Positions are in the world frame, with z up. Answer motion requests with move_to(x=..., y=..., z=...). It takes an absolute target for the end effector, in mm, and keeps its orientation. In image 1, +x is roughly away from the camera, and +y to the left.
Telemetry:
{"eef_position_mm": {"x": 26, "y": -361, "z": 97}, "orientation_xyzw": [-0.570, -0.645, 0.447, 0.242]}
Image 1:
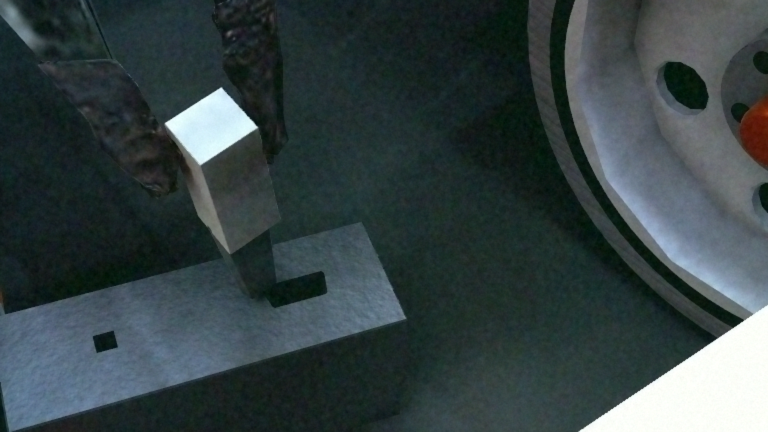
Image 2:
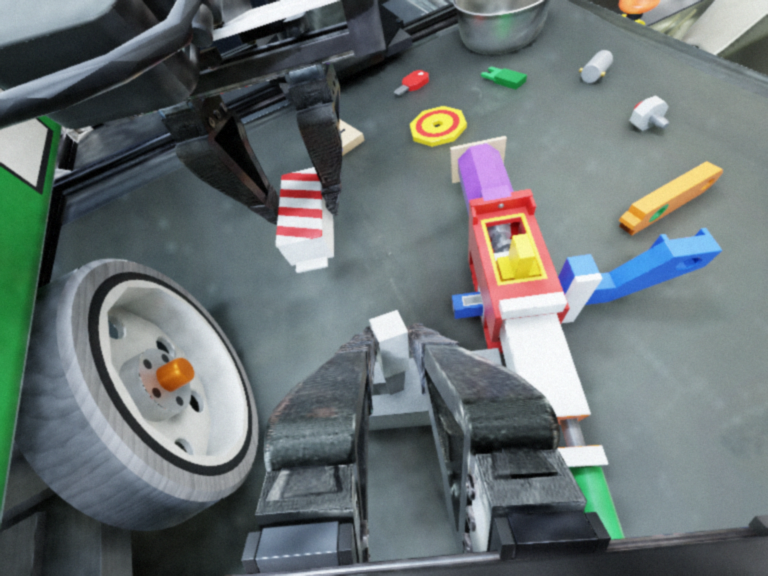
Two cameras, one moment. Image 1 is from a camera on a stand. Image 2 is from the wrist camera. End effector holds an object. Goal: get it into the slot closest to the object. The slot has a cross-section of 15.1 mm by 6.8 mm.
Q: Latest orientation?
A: [-0.570, -0.645, 0.447, 0.242]
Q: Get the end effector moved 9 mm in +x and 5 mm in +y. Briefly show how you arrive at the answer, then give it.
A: Now at {"x": 26, "y": -361, "z": 97}
Move by {"x": 9, "y": 5, "z": 0}
x: 26 + 9 = 35
y: -361 + 5 = -356
z: 97 + 0 = 97
=> move_to(x=35, y=-356, z=97)
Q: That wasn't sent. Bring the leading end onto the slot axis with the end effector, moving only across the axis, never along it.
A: move_to(x=26, y=-369, z=97)
